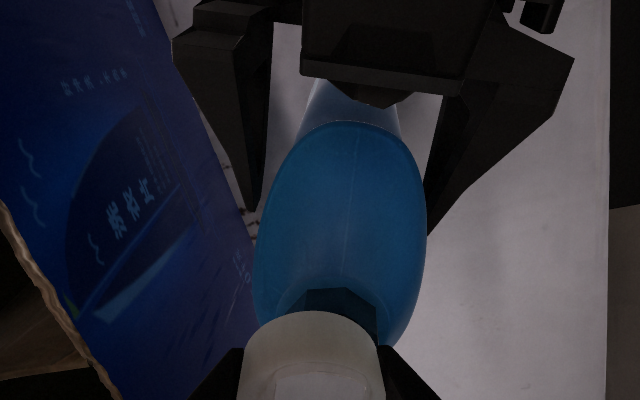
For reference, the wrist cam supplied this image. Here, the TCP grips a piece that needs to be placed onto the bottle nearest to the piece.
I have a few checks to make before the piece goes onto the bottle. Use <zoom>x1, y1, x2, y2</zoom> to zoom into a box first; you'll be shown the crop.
<zoom>190, 140, 450, 400</zoom>
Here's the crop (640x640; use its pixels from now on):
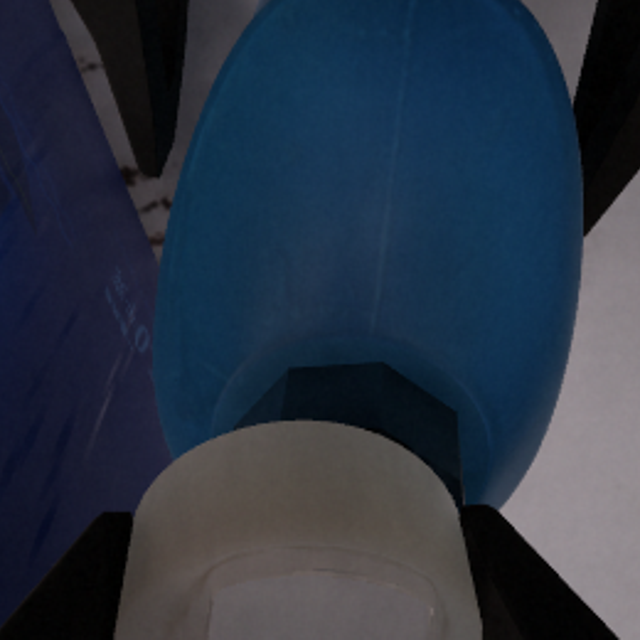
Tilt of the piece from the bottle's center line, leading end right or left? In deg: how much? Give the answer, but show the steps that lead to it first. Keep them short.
Leading end at (296, 548)
10 mm back along its center line: (298, 638)
If it were straight, that would be at (285, 635)
The difference has a component of 12.8 px right
At about 11.51 px/mm, that's 12.8 / 11.51 = 1.1 mm
Its back end leans asin(1.1 / 10) = 6° that way, so its leading end points left
Answer: left, 6 deg
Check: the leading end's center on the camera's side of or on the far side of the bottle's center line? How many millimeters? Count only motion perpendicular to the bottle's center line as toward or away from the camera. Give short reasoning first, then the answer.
Leading end at (296, 548), bottle at (345, 525)
Gap along the axis ≈ 8.4 mm
Pushed straight on, it lands at (303, 486)
Its miss has a component of 34.1 px towards the camera
Scale that way ≈ 7.45 px/mm
Offset = 34.1 / 7.45 = 4.6 mm
Answer: camera's side, 4.6 mm
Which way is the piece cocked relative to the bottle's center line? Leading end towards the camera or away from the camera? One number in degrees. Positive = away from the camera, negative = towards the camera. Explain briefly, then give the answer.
If it were straight, the piece would be seen about 45° from end-on
It's seen about 47° from end-on
Its back end leans 47 - 45 = 2° away from the camera, so its leading end points towards the camera
Answer: -2
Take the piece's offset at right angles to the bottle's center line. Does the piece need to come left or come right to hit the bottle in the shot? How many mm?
Right, 4.6 mm
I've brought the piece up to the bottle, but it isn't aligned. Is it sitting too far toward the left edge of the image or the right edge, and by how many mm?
The left edge, 4.6 mm
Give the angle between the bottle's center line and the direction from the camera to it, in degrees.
44 deg
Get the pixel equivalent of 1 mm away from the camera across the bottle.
7.3
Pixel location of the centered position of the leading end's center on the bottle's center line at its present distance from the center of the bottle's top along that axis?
(340, 589)
